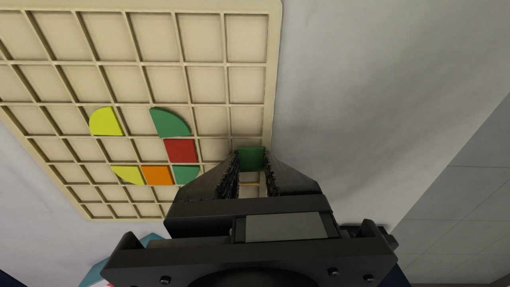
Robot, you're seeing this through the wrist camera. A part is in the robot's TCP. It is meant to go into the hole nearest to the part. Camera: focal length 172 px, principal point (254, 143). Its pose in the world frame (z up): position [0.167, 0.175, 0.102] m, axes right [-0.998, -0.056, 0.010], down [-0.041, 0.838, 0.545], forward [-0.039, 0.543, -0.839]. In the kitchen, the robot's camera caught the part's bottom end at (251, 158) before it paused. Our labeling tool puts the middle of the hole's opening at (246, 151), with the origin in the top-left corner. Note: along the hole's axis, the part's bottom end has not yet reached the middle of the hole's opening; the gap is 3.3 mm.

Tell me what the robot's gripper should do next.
Roll the part 2° clockwise, as seen from its back end. Shift the part 4.7 mm left and 4.9 mm toward the camera. Then push it straight in.
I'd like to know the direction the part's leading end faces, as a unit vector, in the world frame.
[0.01, 0.01, -1.00]
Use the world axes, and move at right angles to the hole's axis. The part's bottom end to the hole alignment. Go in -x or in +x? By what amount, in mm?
+x, 4.7 mm
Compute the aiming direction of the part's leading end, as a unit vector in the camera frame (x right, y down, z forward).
[-0.02, -0.53, 0.85]
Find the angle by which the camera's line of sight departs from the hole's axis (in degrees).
36°
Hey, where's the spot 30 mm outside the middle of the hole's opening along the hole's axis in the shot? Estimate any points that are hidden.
(245, 173)
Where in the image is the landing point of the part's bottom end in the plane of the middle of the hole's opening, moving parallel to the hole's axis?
(251, 155)
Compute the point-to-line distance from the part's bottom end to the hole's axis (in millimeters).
6.7 mm
